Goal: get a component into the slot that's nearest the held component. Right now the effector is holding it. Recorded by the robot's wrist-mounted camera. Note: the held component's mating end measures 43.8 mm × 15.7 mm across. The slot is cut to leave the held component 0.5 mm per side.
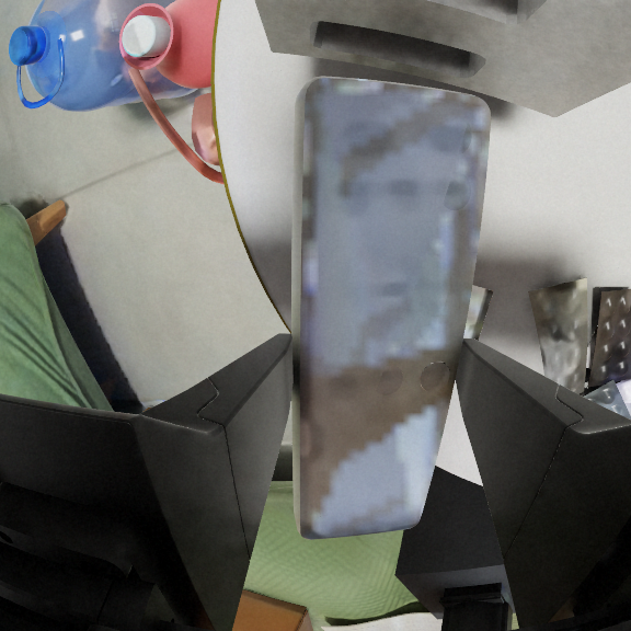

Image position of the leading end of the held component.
(396, 85)

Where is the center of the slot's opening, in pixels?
(396, 48)

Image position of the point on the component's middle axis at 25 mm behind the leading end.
(390, 193)

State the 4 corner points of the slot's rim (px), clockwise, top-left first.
(307, 18), (491, 58), (470, 80), (310, 47)

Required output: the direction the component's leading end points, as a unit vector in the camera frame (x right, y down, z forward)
[0.04, -0.92, -0.39]

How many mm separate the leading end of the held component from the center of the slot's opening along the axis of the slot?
14.9 mm

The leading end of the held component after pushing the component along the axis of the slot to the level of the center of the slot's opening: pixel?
(404, 30)

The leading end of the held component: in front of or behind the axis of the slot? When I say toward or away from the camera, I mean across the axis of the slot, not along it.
In front

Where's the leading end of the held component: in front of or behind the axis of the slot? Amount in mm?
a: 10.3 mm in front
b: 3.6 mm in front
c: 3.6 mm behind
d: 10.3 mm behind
a

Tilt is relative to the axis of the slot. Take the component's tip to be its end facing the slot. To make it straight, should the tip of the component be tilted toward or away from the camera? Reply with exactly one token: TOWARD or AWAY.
AWAY

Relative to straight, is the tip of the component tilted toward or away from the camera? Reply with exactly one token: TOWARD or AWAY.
TOWARD

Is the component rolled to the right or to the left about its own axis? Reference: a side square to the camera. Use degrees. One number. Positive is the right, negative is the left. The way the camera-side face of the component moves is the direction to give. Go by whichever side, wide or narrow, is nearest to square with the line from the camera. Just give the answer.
18

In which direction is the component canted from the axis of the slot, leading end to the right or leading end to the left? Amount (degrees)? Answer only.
Left, 6°

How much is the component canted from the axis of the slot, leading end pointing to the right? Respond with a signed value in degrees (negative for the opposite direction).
-6

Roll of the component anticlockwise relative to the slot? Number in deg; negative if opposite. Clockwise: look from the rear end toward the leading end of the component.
-11

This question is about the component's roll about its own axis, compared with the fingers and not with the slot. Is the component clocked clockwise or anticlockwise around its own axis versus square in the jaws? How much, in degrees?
Clockwise, 11°

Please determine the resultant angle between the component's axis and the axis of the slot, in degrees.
14°
